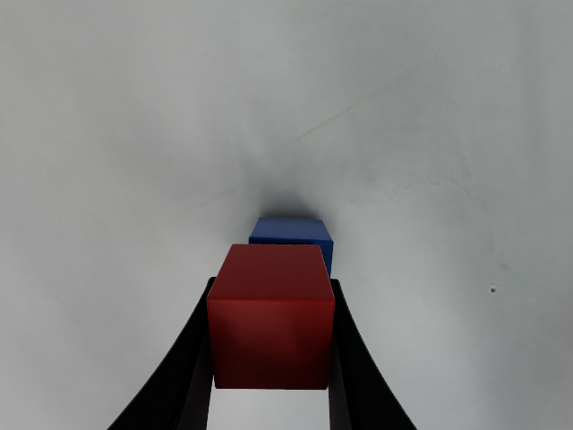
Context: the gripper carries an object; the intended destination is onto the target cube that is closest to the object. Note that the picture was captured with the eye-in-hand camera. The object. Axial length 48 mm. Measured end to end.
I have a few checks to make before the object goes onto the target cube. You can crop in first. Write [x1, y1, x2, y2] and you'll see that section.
[150, 160, 380, 390]
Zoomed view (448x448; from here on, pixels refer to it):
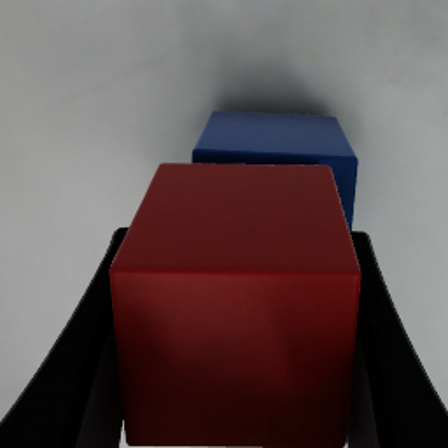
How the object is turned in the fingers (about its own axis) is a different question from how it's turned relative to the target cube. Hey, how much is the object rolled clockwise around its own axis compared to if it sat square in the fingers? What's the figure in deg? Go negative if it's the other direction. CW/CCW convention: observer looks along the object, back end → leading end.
-1
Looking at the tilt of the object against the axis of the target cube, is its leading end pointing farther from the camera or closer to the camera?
Closer
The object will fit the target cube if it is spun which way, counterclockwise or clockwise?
clockwise
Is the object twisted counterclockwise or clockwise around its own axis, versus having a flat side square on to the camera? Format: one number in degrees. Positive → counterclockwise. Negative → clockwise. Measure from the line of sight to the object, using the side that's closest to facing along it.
3
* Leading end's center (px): [244, 234]
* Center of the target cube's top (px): [271, 231]
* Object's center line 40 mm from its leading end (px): [237, 336]
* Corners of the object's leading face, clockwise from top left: [158, 161], [331, 163], [322, 300], [166, 298]
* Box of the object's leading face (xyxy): [158, 161, 331, 300]
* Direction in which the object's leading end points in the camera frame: [0.00, -0.31, 0.95]
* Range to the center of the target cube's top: 15.6 cm
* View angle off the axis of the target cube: 27 degrees
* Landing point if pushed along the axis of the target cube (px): [245, 228]
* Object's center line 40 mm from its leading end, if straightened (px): [235, 322]
